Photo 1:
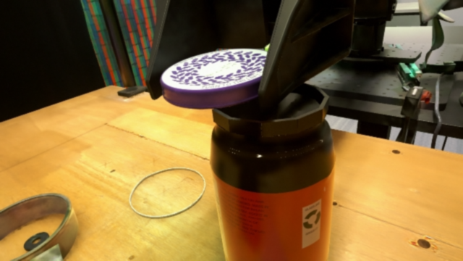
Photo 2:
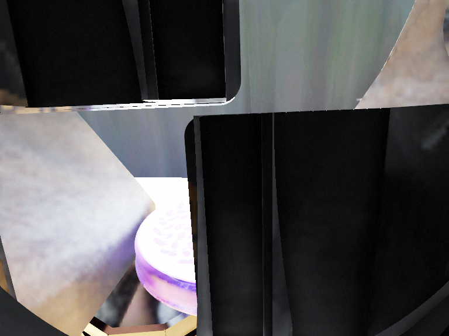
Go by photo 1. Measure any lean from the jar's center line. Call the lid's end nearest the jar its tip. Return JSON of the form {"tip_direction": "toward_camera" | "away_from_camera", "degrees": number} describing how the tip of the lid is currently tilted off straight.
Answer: {"tip_direction": "away_from_camera", "degrees": 4}
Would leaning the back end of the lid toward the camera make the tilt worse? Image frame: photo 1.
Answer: Yes
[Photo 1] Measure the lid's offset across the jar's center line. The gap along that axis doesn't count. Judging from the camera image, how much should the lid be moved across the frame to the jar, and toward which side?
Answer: 24.1 mm toward the right
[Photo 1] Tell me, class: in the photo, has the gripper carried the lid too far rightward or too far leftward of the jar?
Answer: It has carried it too far leftward.
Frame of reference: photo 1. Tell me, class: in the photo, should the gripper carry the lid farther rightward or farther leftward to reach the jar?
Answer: It should carry it farther rightward.
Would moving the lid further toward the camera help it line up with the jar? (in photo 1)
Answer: Yes
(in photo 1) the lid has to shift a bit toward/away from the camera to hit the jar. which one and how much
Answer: toward, 13.5 mm
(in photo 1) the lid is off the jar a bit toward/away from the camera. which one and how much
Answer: away, 13.5 mm
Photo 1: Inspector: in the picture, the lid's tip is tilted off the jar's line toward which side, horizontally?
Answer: Right
